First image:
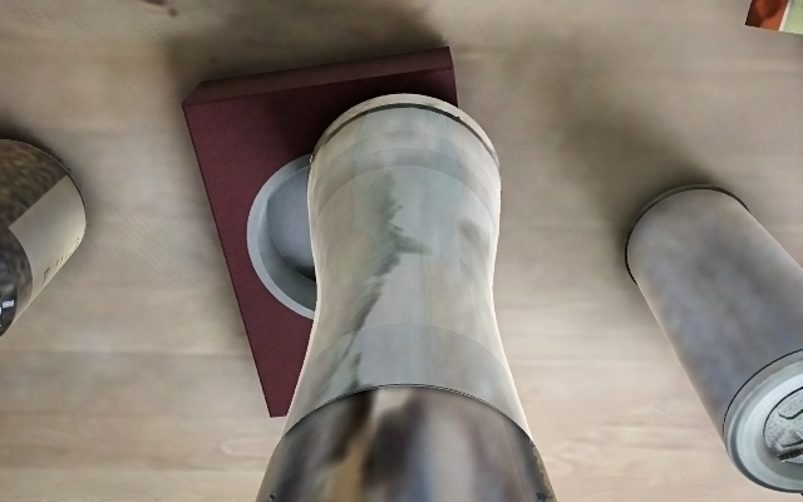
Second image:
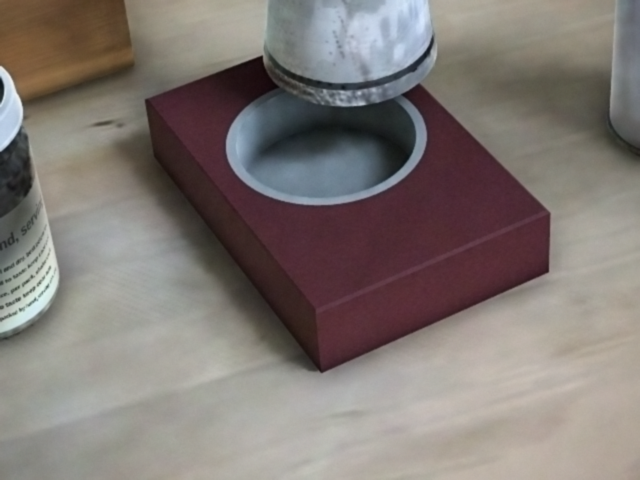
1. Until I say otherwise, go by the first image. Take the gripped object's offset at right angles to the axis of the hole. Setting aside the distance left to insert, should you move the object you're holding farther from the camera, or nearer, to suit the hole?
Farther
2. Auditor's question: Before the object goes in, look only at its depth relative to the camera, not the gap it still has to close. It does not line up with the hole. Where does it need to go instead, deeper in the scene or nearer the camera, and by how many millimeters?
Deeper in the scene, 29 mm
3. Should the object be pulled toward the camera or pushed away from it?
pushed
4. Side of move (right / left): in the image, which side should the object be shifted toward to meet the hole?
Left
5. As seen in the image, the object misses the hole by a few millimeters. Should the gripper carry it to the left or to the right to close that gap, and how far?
To the left, 18 mm
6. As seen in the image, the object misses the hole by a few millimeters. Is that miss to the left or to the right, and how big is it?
To the right, 18 mm
